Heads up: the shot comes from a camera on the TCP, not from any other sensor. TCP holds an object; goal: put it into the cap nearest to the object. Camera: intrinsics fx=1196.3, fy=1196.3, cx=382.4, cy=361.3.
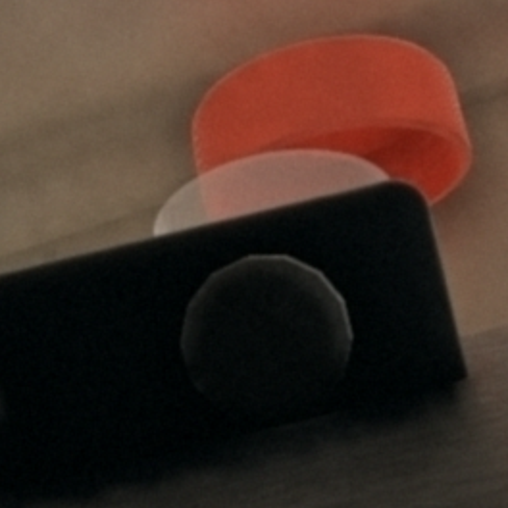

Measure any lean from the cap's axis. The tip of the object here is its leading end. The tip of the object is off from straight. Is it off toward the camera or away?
away
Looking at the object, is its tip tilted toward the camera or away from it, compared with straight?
away
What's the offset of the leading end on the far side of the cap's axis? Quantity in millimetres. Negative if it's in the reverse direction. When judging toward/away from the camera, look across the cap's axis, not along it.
-6
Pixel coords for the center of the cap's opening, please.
[339, 187]
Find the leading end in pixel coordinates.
[277, 220]
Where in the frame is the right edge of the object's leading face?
[395, 195]
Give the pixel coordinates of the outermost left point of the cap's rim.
[216, 213]
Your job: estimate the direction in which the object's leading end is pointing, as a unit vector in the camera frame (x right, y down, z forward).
[-0.21, -0.90, 0.38]
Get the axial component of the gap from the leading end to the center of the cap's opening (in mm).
5 mm
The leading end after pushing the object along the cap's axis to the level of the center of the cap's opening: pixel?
[269, 182]
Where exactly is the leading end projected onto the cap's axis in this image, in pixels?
[347, 223]
